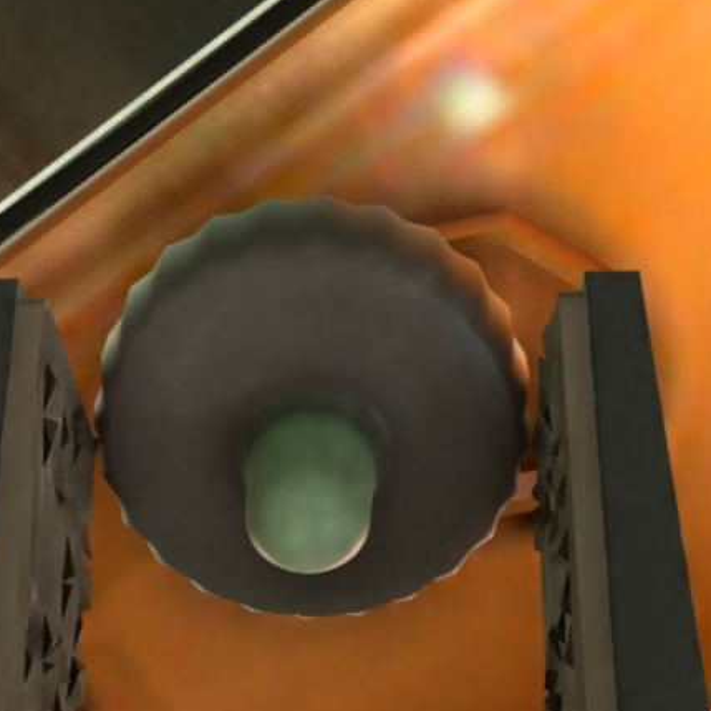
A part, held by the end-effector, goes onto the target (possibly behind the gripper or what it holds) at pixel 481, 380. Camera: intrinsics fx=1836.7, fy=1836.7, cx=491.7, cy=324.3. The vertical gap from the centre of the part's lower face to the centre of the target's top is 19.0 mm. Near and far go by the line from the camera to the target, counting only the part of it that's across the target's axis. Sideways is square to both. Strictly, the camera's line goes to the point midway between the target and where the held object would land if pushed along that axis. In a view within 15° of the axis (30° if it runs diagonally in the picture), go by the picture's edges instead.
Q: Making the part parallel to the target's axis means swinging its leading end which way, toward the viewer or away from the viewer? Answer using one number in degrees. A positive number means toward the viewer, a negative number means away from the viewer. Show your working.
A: Leading end at (317, 389)
20 mm back along its center line: (308, 506)
If it were straight, that would be at (265, 485)
The difference has a component of 5.0 px away from the viewer
At about 11.96 px/mm, that's 5.0 / 11.96 = 0.4 mm
Its tail end leans asin(0.4 / 20) = 1° that way, so its leading end points toward the viewer
Answer: -1
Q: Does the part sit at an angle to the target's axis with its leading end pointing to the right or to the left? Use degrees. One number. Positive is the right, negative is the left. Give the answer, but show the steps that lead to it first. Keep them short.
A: Leading end at (317, 389)
20 mm back along its center line: (308, 506)
If it were straight, that would be at (265, 485)
The difference has a component of 47.6 px to the right
At about 13.37 px/mm, that's 47.6 / 13.37 = 3.6 mm
Its tail end leans asin(3.6 / 20) = 10° that way, so its leading end points to the left
Answer: -10
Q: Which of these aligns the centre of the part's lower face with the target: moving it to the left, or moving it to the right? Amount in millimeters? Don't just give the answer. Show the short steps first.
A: Leading end at (317, 389), target at (481, 380)
Gap along the axis ≈ 19.0 mm
Pushed straight on, it lands at (355, 316)
Its miss has a component of 141.1 px to the left
Scale that way ≈ 10.54 px/mm
Offset = 141.1 / 10.54 = 13.4 mm
Answer: Right, 13.4 mm
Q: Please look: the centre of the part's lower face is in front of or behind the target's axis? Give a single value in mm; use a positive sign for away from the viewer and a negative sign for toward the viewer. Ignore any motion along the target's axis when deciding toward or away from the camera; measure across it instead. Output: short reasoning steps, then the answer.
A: Leading end at (317, 389), target at (481, 380)
Gap along the axis ≈ 19.0 mm
Pushed straight on, it lands at (355, 316)
Its miss has a component of 11.4 px toward the viewer
Scale that way ≈ 9.8 px/mm
Offset = 11.4 / 9.8 = 1.2 mm
Answer: -1.2
